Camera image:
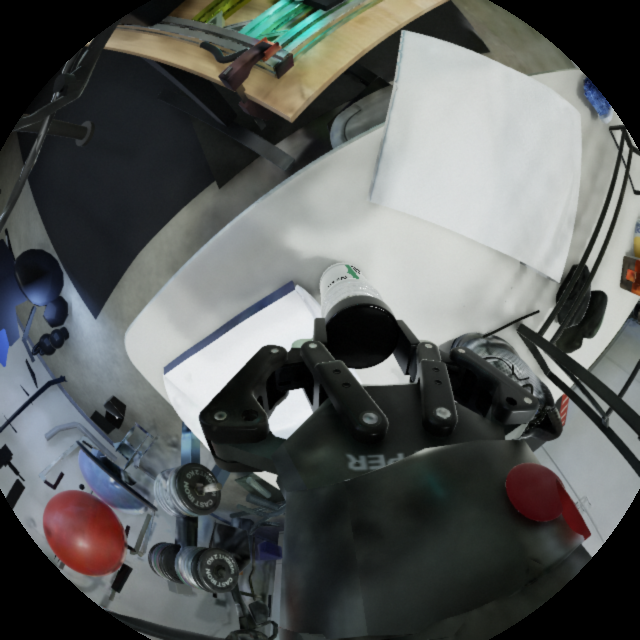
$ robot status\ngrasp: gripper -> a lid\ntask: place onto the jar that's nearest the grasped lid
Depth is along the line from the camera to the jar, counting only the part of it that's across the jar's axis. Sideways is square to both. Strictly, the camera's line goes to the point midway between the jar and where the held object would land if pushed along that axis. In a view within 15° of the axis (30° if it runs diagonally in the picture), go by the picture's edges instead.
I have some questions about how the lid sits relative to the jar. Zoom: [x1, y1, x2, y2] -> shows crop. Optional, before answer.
[300, 280, 410, 390]
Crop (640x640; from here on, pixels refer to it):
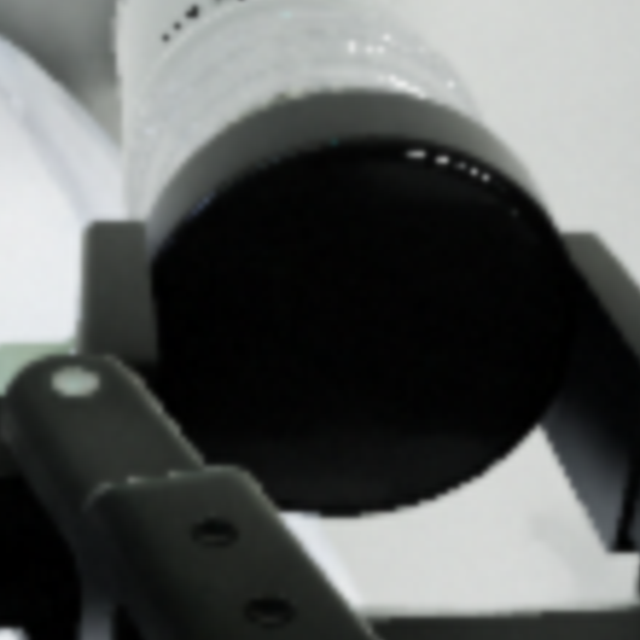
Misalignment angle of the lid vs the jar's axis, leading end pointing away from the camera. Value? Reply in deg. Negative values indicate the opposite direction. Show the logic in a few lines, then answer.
Leading end at (346, 285)
10 mm back along its center line: (357, 332)
If it were straight, that would be at (360, 322)
The difference has a component of 8.2 px away from the camera
At about 8.05 px/mm, that's 8.2 / 8.05 = 1.0 mm
Its tail end leans asin(1.0 / 10) = 6° that way, so its leading end points towards the camera
=> -6
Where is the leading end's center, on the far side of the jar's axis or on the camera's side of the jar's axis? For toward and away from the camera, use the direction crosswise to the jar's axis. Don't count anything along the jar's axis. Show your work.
Leading end at (346, 285), jar at (329, 237)
Gap along the axis ≈ 4.3 mm
Pushed straight on, it lands at (340, 270)
Its miss has a component of 34.6 px away from the camera
Scale that way ≈ 7.7 px/mm
Offset = 34.6 / 7.7 = 4.5 mm
=> Far side
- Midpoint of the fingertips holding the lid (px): (336, 294)
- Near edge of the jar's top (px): (265, 73)
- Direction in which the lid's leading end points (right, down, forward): [0.02, -0.49, 0.87]
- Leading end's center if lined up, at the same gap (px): (335, 251)
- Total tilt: 7°
